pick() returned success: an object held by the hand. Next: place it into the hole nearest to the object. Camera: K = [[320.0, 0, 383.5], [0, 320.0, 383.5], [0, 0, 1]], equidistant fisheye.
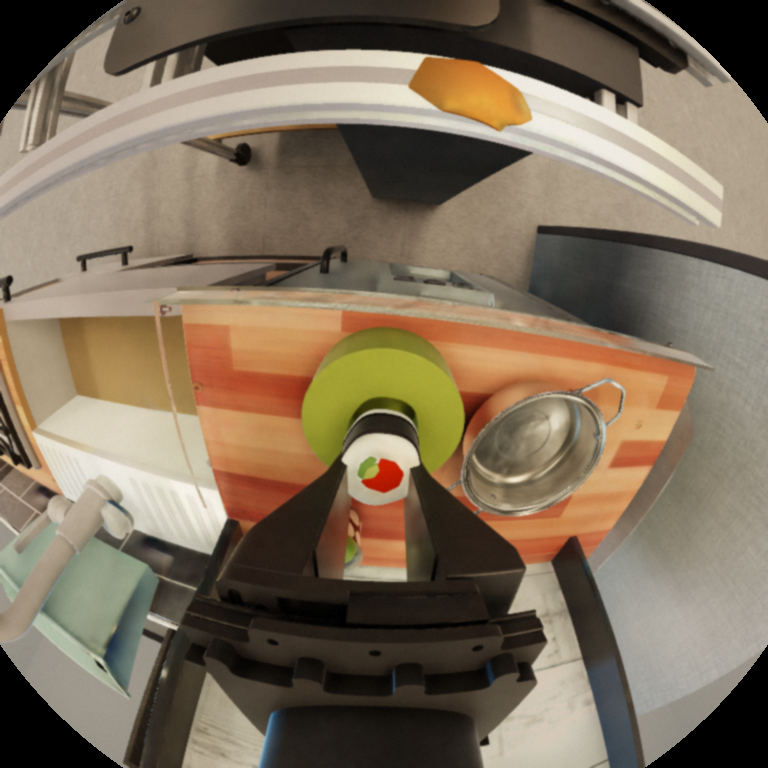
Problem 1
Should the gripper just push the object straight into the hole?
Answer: Not yet. Swing the object's tail end 11° away from the camera, pivoting on its leading end. Then slide it straight in.
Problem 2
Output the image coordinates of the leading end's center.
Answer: (381, 440)
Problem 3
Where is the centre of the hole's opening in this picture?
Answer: (382, 427)
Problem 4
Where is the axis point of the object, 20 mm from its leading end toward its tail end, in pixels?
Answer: (379, 461)
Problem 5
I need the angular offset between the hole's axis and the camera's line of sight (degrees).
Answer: 34°
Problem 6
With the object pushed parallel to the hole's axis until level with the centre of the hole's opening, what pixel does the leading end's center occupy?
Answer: (381, 426)
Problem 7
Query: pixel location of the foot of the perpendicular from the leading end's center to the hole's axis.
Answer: (381, 441)
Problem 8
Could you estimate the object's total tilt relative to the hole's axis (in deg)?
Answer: 11°
